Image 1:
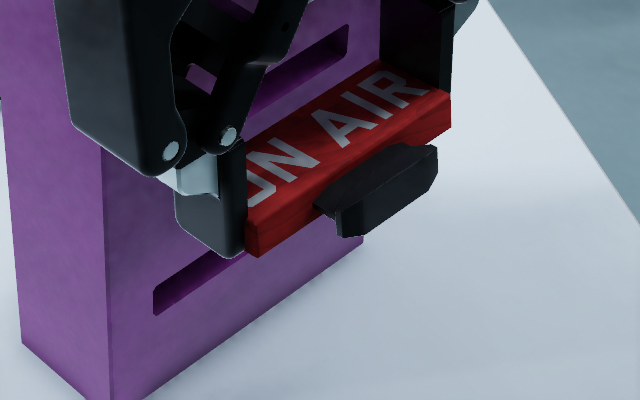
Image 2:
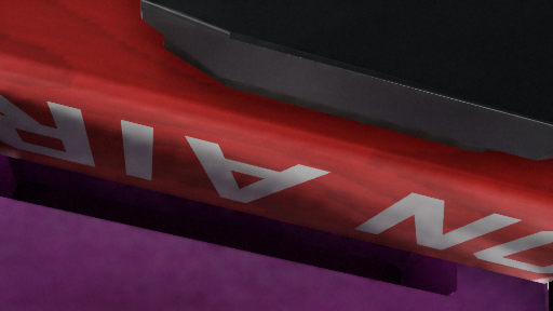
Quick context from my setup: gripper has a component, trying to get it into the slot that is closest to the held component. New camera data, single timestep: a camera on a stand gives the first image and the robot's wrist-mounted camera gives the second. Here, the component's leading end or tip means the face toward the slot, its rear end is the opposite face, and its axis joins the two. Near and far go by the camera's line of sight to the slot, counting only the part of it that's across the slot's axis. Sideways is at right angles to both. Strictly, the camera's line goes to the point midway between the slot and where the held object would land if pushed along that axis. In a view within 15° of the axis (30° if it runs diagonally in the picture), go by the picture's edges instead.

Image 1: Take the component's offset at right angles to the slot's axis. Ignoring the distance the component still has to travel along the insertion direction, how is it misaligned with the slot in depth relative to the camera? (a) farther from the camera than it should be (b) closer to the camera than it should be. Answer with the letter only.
b
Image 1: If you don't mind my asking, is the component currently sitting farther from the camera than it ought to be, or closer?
closer
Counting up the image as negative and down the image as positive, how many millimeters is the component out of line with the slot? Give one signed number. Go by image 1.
+3 mm
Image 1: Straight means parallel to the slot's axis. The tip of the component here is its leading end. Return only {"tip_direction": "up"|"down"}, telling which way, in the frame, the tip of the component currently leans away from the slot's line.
{"tip_direction": "down"}
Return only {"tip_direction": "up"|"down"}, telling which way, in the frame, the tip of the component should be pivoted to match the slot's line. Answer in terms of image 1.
{"tip_direction": "up"}
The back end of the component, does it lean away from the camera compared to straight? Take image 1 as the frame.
No
